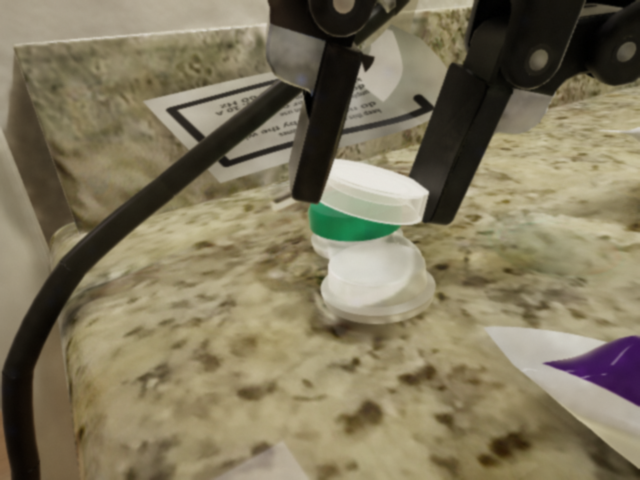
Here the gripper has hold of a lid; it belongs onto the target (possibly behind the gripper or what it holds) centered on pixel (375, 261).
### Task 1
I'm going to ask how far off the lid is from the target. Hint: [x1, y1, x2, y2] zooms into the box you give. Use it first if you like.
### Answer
[240, 120, 450, 330]
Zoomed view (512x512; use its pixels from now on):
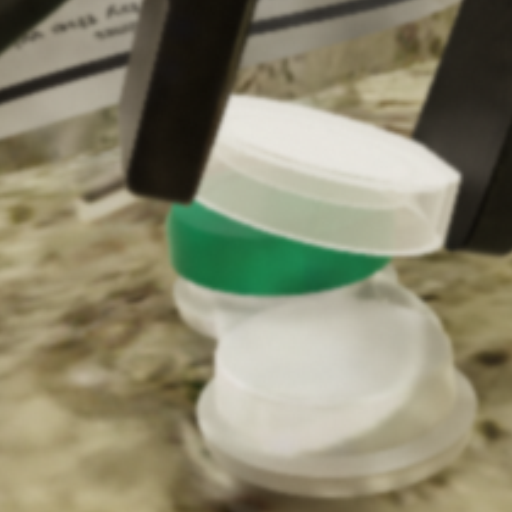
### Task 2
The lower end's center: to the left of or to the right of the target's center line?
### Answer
Left
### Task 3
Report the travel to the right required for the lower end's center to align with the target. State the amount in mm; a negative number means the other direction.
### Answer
+2.3
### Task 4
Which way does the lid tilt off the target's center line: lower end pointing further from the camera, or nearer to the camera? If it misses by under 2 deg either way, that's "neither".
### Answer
Nearer
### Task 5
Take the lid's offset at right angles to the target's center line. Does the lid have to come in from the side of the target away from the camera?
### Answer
Yes
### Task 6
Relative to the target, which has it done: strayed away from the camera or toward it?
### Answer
away
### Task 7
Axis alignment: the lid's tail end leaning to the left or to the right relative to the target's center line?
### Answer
Right
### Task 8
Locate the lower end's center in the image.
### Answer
(303, 200)
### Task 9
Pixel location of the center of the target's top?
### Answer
(331, 344)
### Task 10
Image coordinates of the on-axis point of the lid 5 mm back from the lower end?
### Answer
(315, 157)
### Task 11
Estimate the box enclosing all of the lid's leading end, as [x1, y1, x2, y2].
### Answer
[163, 153, 444, 256]
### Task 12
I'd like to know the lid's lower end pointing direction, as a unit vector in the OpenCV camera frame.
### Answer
[-0.23, 0.91, 0.35]
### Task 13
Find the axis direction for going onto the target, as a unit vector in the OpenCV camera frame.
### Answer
[0.09, 0.90, 0.42]
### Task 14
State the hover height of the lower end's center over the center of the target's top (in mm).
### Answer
16.5
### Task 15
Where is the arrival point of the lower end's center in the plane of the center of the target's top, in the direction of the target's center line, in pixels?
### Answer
(310, 331)
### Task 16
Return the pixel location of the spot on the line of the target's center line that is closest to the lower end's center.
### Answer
(325, 209)
